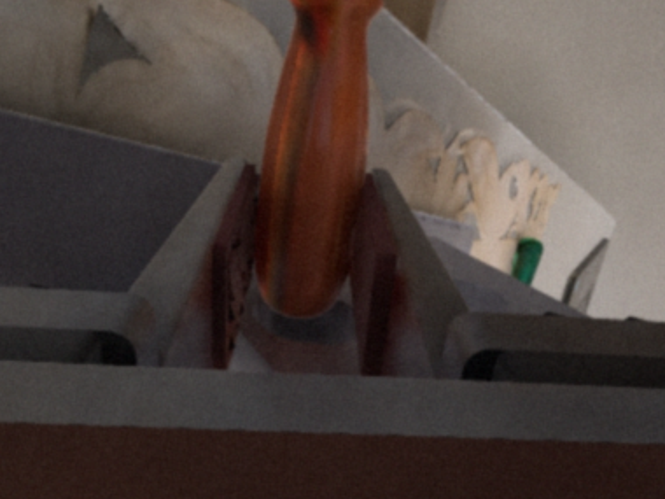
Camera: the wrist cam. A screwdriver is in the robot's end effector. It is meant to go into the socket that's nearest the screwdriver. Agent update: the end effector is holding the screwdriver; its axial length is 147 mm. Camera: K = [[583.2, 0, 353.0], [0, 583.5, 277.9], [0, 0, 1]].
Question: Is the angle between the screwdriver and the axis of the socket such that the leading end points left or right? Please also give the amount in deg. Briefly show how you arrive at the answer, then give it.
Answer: Leading end at (297,310)
50 mm back along its center line: (327,59)
If it were straight, that would be at (330,59)
The difference has a component of 2.9 px left
At about 5.64 px/mm, that's 2.9 / 5.64 = 0.5 mm
Its tail end leans asin(0.5 / 50) = 1° that way, so its leading end points right
Answer: 1° right
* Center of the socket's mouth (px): (311,316)
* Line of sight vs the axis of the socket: 64°
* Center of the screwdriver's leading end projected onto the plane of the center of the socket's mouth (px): (296,311)
